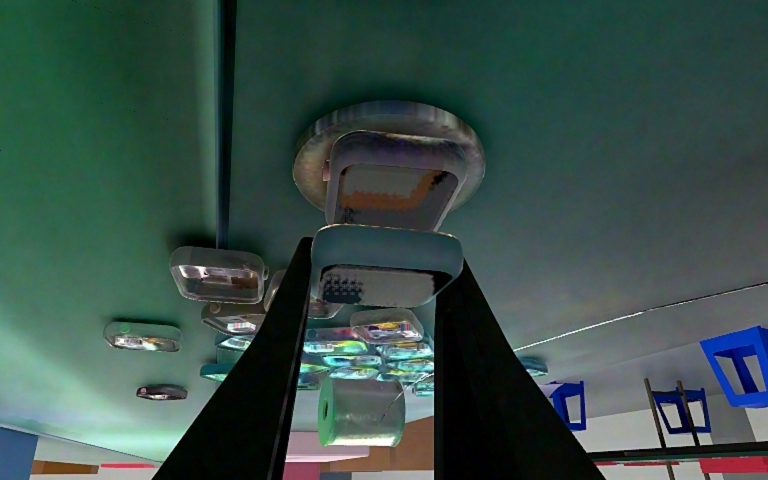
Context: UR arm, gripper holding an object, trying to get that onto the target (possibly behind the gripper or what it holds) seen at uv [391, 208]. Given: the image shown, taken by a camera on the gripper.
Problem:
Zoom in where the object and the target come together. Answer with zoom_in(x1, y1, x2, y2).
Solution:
zoom_in(190, 60, 480, 350)
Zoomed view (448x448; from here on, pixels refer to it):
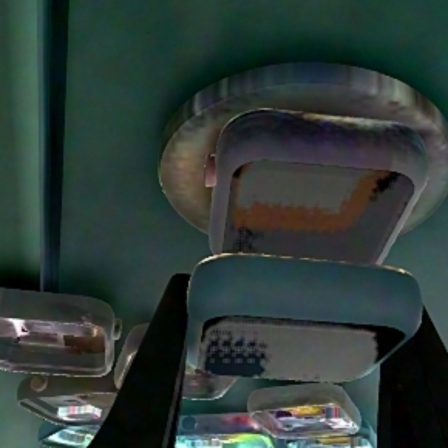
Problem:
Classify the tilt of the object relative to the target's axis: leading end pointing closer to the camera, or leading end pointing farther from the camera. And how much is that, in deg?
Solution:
6.1° closer
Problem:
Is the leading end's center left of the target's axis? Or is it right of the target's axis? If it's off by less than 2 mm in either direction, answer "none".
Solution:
Left
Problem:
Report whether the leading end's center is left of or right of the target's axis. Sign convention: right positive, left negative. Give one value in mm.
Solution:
-3.3
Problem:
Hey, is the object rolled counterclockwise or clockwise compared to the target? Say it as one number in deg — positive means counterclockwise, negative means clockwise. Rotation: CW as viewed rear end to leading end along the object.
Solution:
-0.8
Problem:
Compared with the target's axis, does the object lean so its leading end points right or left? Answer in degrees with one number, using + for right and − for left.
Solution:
1.8
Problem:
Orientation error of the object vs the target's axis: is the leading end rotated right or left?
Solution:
Right
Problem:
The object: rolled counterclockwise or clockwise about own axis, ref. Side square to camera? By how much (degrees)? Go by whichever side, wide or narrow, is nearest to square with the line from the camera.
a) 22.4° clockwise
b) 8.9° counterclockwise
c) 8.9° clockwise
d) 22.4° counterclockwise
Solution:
c
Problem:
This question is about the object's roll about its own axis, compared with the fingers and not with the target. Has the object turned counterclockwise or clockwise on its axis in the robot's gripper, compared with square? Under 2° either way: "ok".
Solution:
ok
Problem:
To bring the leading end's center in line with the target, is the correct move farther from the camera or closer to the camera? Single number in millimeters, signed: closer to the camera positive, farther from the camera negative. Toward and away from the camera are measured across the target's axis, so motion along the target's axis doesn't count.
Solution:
0.2
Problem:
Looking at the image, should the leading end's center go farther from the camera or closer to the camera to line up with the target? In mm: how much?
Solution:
0.2 mm closer
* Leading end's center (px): (293,304)
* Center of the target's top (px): (310,229)
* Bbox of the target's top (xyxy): [216, 160, 418, 280]
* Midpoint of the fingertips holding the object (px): (293,300)
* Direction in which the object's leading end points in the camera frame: [0.02, -0.93, 0.36]
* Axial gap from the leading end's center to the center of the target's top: 15.3 mm
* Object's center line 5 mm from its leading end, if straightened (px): (293,330)
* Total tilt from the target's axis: 6.4°
